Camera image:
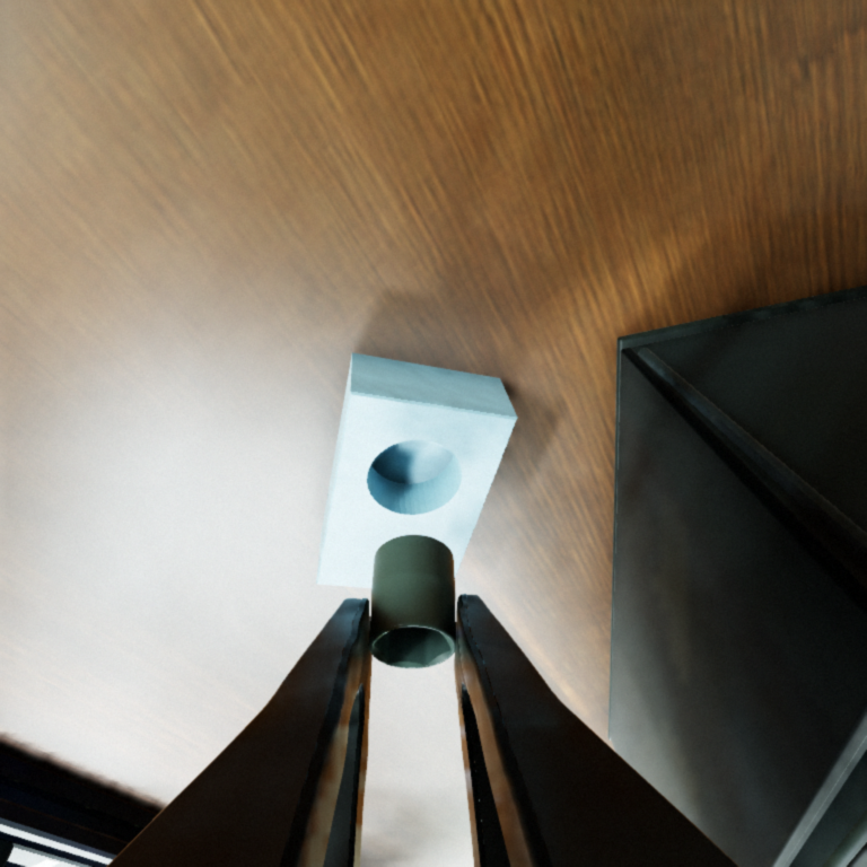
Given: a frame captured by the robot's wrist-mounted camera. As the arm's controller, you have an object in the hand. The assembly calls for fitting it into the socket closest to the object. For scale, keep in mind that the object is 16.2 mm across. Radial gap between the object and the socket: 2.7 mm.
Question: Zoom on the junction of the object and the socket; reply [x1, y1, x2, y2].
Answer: [240, 370, 530, 660]
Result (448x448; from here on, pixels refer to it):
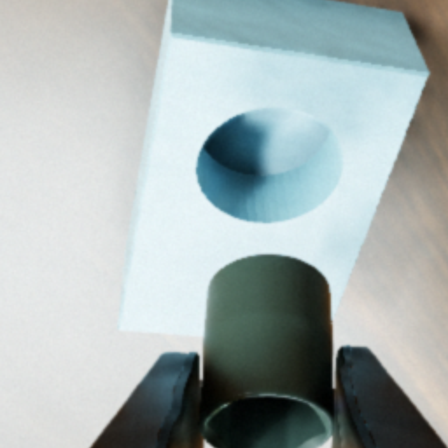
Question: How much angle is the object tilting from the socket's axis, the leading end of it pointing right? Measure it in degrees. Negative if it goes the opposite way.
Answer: +5.3
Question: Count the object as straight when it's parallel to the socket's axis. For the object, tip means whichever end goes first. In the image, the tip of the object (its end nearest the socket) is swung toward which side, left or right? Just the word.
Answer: right
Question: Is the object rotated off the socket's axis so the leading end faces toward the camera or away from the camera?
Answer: toward
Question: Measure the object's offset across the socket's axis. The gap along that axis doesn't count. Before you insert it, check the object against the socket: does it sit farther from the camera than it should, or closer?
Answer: Farther
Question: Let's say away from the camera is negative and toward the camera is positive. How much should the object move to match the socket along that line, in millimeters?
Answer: +6.0 mm
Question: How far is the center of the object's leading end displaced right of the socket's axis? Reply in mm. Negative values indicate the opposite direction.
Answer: -2.1
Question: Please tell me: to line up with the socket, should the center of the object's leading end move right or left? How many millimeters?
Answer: right, 2.1 mm
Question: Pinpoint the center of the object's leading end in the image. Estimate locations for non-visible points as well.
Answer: [269, 290]
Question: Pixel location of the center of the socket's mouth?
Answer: [270, 168]
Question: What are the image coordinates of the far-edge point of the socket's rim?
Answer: [276, 222]
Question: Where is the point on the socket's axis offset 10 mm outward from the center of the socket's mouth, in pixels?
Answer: [276, 214]
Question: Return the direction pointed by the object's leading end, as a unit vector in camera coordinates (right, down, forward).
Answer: [-0.02, -0.64, 0.77]
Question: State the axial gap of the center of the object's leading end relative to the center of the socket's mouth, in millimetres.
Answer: 17.8 mm
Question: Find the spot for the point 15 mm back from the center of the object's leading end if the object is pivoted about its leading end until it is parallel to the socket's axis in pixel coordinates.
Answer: [278, 388]
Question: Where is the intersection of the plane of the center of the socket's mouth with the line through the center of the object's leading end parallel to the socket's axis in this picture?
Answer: [259, 200]
